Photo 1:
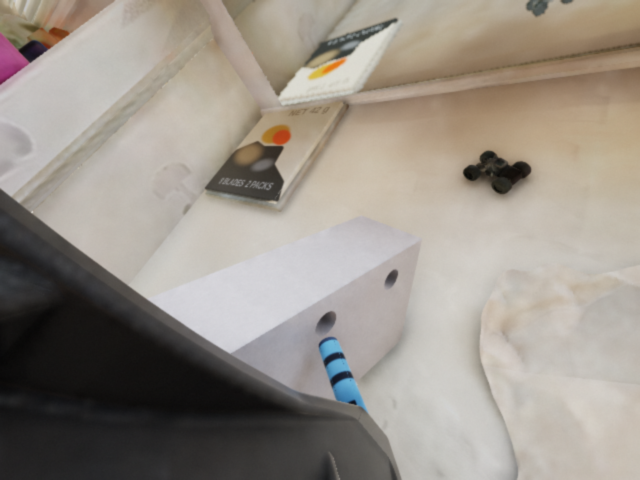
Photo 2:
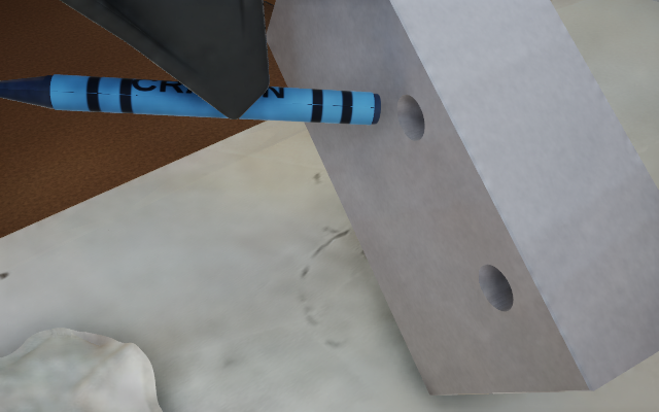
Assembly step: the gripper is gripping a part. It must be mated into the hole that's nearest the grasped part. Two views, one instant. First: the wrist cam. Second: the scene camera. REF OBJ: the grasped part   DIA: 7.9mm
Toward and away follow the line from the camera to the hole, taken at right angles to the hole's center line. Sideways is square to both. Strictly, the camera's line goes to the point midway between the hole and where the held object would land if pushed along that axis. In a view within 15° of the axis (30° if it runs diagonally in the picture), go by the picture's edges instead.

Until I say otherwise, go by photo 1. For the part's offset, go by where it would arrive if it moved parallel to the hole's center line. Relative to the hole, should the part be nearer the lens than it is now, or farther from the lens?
Farther

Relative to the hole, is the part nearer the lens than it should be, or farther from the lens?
Nearer

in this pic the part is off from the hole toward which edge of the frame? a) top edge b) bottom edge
b

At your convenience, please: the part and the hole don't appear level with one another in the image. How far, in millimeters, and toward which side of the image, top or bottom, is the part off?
Toward the bottom, 5.0 mm

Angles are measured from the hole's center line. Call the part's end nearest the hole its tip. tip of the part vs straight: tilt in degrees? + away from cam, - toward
+7°

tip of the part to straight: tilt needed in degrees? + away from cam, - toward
-7°

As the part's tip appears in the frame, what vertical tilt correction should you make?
Tip tilted down

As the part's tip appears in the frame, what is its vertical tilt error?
Tip tilted up
